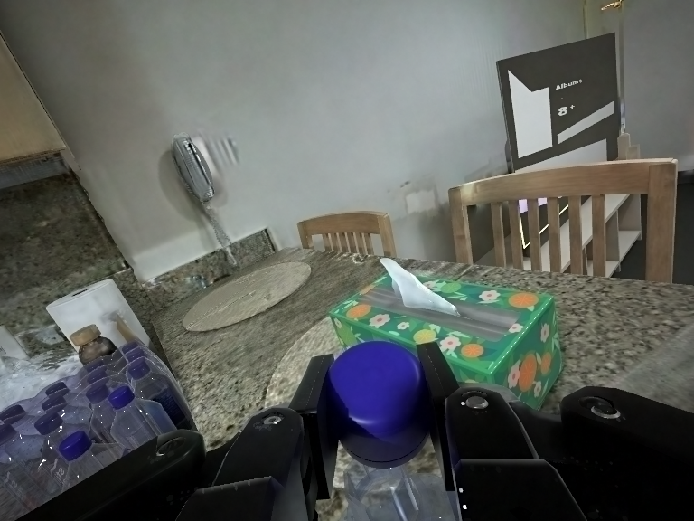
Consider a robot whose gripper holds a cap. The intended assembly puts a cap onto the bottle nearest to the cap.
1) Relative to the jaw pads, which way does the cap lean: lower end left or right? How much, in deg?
right, 1 deg
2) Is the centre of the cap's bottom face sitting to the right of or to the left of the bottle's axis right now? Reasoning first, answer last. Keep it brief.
Lower end at (382, 416), bottle at (373, 474)
Gap along the axis ≈ 29.1 mm
Pushed straight on, it lands at (406, 480)
Its miss has a component of 27.9 px right
Scale that way ≈ 2.92 px/mm
Offset = 27.9 / 2.92 = 9.6 mm
=> right
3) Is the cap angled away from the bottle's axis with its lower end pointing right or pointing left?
left
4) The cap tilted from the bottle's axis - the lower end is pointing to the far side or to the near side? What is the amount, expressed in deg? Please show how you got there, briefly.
Lower end at (382, 416)
20 mm back along its center line: (373, 377)
If it were straight, that would be at (363, 365)
The difference has a component of 12.8 px to the near side
At about 2.31 px/mm, that's 12.8 / 2.31 = 5.5 mm
Its rear end leans asin(5.5 / 20) = 16° that way, so its lower end points to the far side
=> far side, 16 deg
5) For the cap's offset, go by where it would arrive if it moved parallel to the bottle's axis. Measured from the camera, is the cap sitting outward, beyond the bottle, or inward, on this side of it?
Inward
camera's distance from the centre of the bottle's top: 13.6 cm
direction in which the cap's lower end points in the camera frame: [0.18, 0.81, 0.56]
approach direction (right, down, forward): [0.31, 0.90, 0.32]
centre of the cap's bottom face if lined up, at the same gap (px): (348, 413)
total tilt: 16 deg
